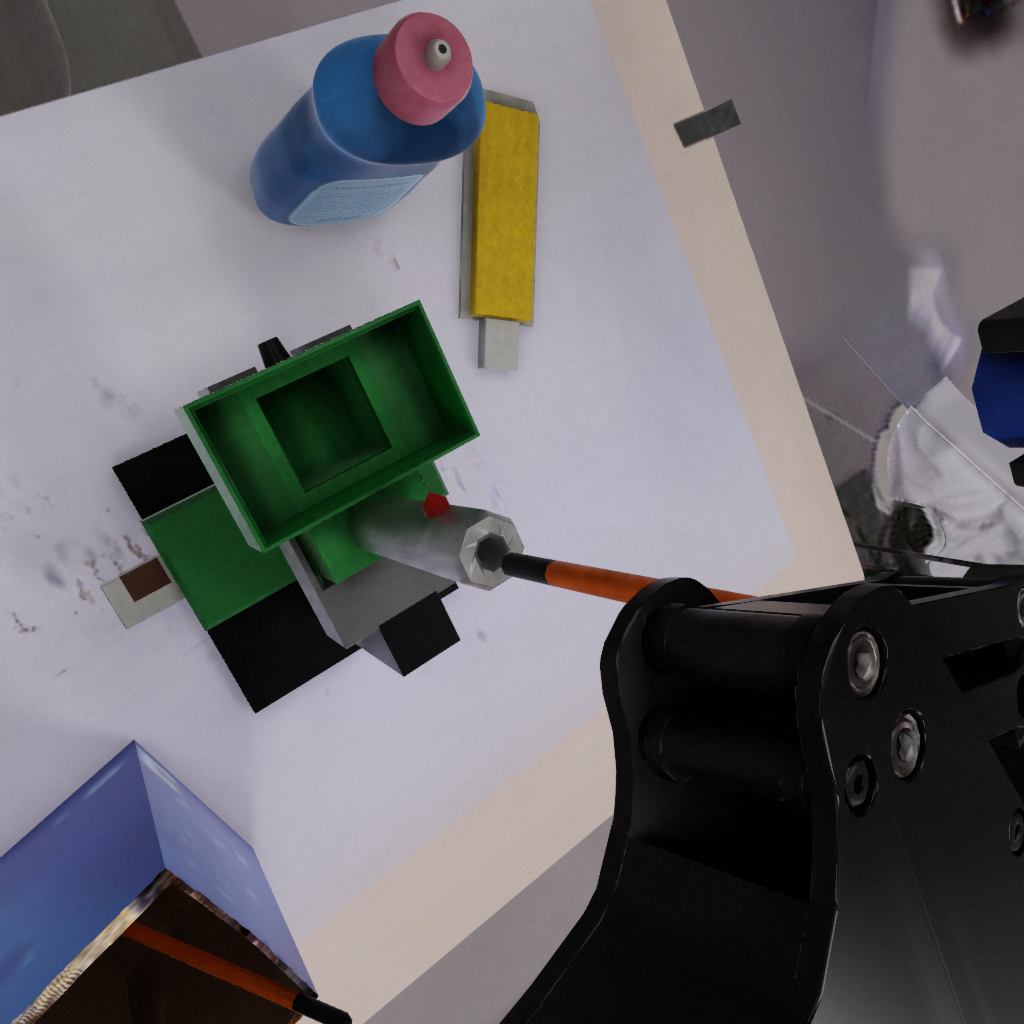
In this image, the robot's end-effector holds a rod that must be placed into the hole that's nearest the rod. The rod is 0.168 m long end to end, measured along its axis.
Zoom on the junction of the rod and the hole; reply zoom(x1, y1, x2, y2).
zoom(460, 480, 580, 600)
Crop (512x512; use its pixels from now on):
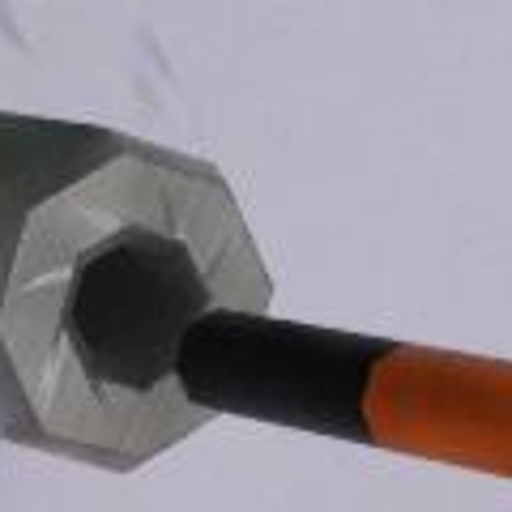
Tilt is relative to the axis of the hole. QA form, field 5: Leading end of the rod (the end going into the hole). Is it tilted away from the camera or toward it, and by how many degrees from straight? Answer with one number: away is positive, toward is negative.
-1.5°
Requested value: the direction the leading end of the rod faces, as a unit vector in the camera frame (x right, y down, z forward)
[-0.50, -0.05, 0.87]
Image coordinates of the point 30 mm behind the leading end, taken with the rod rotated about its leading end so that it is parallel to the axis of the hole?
(417, 412)
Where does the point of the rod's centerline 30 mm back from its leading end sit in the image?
(429, 403)
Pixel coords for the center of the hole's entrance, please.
(137, 307)
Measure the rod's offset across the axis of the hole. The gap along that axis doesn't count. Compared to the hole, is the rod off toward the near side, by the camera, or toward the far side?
Toward the far side, 2.8 mm.
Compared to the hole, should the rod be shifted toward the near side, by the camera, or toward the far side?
Toward the near side, 2.8 mm.
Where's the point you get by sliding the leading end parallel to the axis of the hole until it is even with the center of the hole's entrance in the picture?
(163, 346)
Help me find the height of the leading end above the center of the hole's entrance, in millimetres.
5.8 mm
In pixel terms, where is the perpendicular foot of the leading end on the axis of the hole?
(173, 316)
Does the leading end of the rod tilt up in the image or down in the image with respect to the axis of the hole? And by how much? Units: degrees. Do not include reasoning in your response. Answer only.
down, 1.5°
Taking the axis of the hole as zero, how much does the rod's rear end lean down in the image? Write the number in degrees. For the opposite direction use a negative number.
-1.5
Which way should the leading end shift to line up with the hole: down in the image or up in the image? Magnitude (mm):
up, 2.3 mm
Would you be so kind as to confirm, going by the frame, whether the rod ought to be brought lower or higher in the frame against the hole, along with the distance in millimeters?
Higher, 2.3 mm
